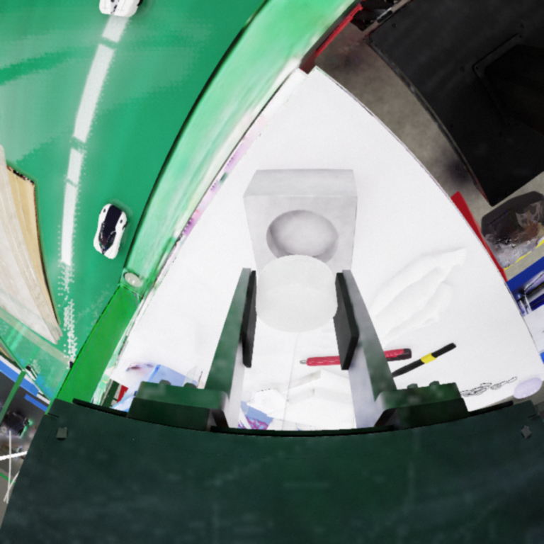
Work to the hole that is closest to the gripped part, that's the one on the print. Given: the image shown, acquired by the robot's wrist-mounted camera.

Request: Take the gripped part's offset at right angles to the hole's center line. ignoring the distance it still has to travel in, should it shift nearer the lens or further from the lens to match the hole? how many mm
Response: nearer the lens, 2.4 mm
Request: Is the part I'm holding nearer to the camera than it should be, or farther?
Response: It's farther than it should be.
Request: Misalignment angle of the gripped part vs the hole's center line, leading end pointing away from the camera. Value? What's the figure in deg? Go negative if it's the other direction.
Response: -1.2
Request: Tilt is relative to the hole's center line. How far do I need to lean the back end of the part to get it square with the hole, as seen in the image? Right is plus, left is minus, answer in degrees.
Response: -7.9°
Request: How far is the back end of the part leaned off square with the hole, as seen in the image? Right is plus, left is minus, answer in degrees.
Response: 7.9°
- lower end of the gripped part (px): (295, 282)
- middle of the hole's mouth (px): (302, 241)
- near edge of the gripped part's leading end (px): (300, 254)
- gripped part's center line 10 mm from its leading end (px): (296, 297)
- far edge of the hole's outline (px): (298, 267)
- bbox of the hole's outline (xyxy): [266, 209, 339, 268]
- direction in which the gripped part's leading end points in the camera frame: [0.03, -0.72, 0.69]
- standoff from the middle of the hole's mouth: 31.1 mm
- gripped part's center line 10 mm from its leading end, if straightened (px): (293, 297)
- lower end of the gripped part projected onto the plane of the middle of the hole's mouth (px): (301, 244)
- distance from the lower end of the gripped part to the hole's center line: 2.4 mm
